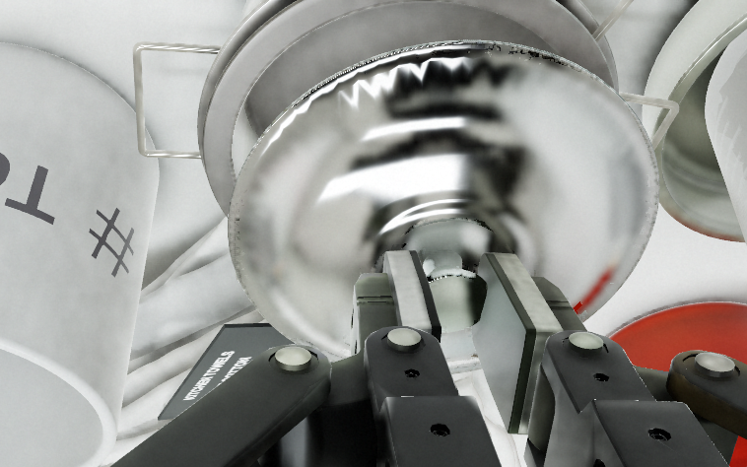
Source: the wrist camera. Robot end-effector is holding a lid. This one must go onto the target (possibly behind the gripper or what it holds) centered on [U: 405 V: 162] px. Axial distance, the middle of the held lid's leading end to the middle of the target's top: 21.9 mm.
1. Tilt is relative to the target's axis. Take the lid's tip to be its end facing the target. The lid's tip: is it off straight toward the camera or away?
Away, by 7°.
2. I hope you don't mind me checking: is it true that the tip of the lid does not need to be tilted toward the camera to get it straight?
No
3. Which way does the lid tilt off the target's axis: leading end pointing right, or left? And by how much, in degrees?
Left, 1°
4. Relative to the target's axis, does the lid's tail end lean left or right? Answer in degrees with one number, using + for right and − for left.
1
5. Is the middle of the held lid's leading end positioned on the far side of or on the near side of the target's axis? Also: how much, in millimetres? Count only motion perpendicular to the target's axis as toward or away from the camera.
Far side, 4.8 mm
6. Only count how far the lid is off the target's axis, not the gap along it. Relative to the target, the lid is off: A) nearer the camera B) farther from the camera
B
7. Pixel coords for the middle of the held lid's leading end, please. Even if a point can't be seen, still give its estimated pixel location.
[438, 239]
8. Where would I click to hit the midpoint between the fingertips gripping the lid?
[444, 294]
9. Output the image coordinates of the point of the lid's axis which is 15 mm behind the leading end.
[446, 284]
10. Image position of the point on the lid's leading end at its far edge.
[453, 372]
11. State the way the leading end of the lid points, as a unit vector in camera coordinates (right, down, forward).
[0.00, -0.72, 0.70]
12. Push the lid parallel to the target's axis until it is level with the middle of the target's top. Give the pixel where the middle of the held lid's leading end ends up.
[428, 174]
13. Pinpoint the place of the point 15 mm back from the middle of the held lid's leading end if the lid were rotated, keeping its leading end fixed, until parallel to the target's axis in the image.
[445, 290]
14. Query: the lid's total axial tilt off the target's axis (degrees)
7°
